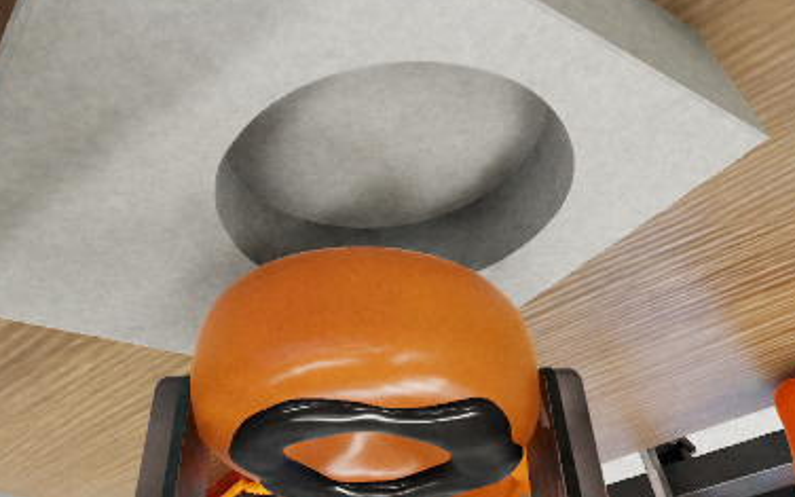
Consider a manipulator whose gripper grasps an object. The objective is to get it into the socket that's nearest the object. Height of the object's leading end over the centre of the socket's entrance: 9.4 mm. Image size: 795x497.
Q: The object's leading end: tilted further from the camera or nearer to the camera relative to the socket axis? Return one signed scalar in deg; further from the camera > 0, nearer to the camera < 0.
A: -1

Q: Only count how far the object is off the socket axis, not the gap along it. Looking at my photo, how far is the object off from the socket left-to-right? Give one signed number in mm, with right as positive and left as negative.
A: -9.3 mm

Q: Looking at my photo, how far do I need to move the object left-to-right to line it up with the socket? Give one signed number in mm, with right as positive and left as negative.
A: +9.3 mm

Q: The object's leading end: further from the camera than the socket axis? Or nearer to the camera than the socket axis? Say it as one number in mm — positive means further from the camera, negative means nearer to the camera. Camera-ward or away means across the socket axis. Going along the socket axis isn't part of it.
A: 23.6

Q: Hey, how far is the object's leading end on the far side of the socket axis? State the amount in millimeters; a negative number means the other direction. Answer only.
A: 23.6
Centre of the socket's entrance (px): (397,197)
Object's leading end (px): (364,320)
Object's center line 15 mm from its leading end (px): (365,398)
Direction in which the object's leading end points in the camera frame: [-0.01, -0.75, 0.66]
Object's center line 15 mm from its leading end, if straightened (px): (373,397)
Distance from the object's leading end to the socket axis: 25.4 mm
